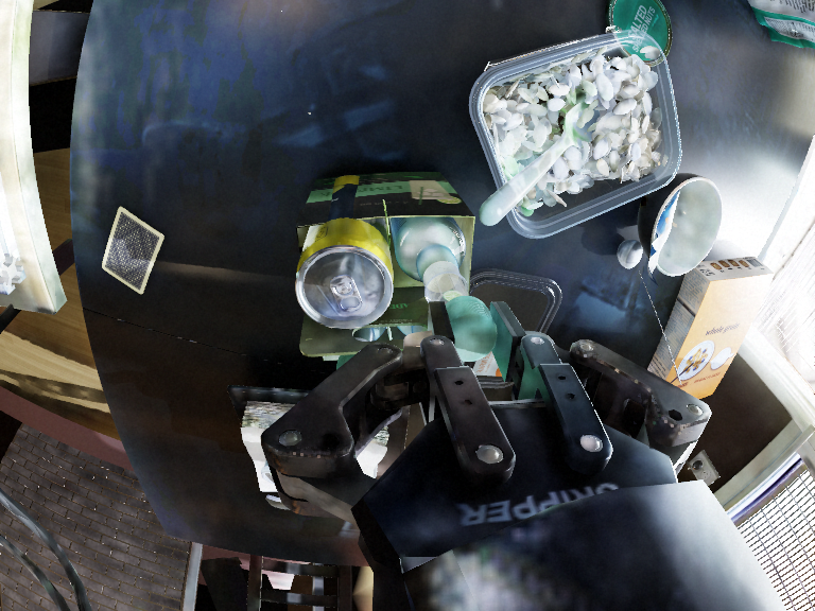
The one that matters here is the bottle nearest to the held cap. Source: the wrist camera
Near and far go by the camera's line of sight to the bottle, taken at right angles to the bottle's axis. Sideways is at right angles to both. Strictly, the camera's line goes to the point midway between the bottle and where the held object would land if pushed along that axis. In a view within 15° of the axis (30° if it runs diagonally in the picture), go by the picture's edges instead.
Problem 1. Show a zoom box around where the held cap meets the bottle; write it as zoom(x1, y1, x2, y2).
zoom(410, 250, 530, 370)
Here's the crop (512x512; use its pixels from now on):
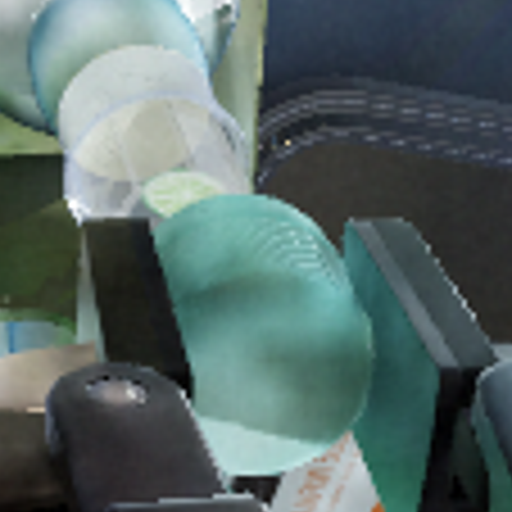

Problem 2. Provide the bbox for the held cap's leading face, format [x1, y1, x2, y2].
[124, 192, 336, 385]

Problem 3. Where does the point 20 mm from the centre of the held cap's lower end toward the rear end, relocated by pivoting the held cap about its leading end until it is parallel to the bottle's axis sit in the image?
[275, 405]

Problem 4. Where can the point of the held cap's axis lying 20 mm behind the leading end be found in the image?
[261, 375]

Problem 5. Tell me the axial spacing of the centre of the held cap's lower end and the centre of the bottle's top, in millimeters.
12 mm

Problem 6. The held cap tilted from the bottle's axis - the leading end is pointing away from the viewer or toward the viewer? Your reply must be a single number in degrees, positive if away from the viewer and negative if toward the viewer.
13

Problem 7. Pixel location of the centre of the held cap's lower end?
[231, 291]

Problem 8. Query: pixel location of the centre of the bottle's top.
[182, 241]

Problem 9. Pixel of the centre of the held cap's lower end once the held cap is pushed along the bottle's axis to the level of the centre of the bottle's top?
[208, 233]
